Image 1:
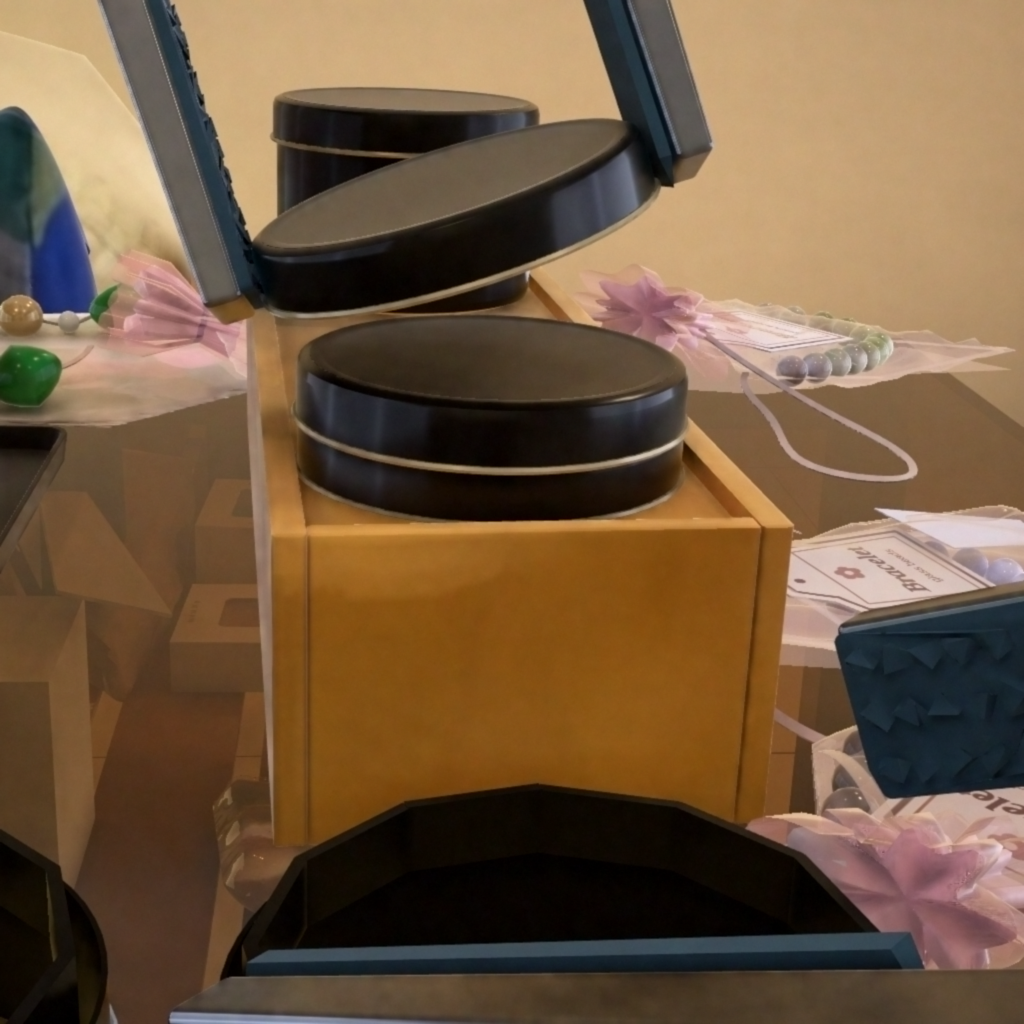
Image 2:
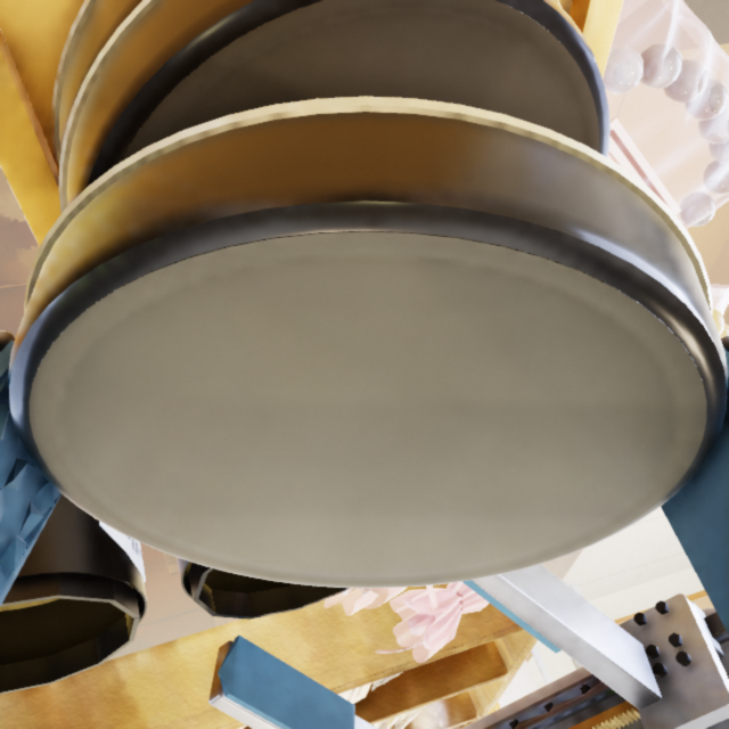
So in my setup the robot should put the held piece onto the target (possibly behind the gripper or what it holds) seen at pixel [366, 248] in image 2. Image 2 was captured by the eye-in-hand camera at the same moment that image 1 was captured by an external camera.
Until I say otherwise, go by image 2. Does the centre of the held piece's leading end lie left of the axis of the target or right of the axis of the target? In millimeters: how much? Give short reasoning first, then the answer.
Leading end at (367, 382), target at (366, 248)
Gap along the axis ≈ 18.8 mm
Pushed straight on, it lands at (317, 262)
Its miss has a component of 50.0 px left
Scale that way ≈ 8.32 px/mm
Offset = 50.0 / 8.32 = 6.0 mm
=> 6.0 mm left

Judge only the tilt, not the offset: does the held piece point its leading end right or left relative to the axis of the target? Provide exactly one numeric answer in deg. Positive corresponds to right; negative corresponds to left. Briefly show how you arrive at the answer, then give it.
Leading end at (367, 382)
10 mm back along its center line: (367, 466)
If it were straight, that would be at (400, 461)
The difference has a component of 31.9 px left
At about 10.32 px/mm, that's 31.9 / 10.32 = 3.1 mm
Its tail end leans asin(3.1 / 10) = 18° that way, so its leading end points right
=> 18
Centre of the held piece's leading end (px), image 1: (460, 241)
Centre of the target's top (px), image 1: (493, 353)
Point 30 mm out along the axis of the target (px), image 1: (499, 172)
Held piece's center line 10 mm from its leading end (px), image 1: (442, 182)
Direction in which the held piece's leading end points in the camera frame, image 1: [0.28, 0.89, 0.37]
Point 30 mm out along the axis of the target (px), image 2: (463, 451)
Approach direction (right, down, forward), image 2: [-0.31, -0.75, 0.58]
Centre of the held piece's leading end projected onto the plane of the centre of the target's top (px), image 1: (457, 354)

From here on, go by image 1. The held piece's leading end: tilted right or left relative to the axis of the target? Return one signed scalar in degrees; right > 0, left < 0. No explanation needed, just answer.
18
